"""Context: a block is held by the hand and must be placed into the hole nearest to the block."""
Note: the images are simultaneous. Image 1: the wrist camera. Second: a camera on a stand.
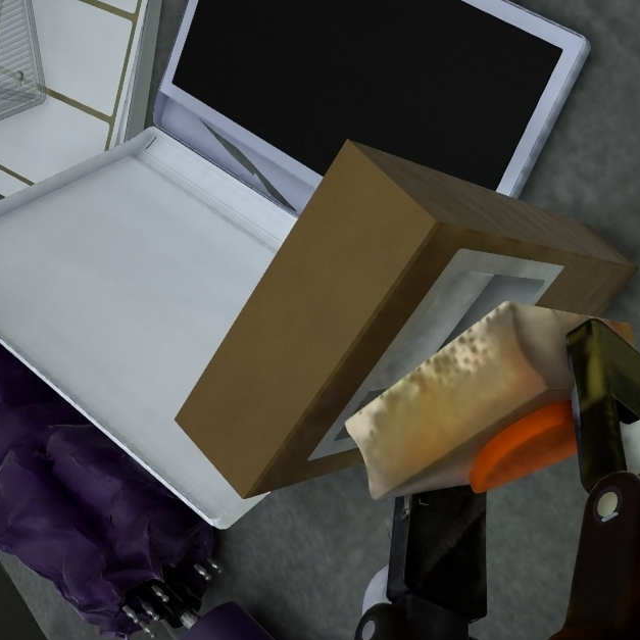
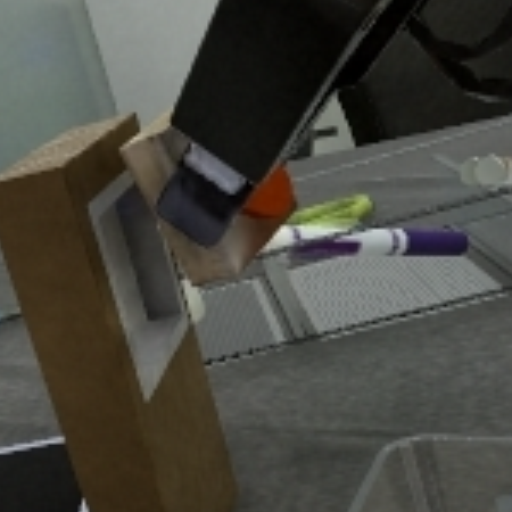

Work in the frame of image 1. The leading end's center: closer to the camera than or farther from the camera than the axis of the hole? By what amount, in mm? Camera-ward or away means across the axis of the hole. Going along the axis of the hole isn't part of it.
25 mm closer
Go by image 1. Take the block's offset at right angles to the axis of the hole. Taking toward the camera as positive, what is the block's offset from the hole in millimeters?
25 mm
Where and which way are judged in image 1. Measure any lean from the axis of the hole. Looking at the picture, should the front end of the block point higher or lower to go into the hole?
lower
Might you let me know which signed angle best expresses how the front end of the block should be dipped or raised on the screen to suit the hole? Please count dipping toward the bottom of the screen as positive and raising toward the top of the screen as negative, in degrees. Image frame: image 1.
+21°
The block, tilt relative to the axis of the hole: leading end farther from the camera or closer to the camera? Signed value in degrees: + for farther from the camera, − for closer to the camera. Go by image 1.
4
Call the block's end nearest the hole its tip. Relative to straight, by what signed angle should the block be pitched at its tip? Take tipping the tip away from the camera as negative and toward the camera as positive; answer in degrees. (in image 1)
+4°
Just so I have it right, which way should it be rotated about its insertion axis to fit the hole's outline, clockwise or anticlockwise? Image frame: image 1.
Clockwise
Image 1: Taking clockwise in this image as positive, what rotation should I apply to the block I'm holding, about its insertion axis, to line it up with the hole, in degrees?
+5°
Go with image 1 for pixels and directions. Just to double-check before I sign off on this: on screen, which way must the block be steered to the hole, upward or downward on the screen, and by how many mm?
Downward, 5 mm
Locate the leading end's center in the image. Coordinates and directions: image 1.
(492, 369)
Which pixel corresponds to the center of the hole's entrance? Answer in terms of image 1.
(448, 354)
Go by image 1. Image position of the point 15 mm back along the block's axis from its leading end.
(519, 429)
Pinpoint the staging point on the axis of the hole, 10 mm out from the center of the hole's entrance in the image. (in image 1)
(474, 380)
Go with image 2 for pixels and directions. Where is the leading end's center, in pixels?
(190, 187)
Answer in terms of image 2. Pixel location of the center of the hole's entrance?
(144, 271)
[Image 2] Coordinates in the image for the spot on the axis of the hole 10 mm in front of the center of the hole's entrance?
(173, 266)
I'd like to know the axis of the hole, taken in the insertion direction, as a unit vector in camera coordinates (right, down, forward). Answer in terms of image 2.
[-0.89, 0.15, 0.43]
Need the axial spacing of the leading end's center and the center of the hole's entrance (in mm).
18
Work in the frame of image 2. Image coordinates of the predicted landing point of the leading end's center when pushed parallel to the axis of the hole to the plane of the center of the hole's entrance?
(138, 199)
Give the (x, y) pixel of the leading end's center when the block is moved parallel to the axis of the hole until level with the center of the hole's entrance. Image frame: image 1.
(437, 315)
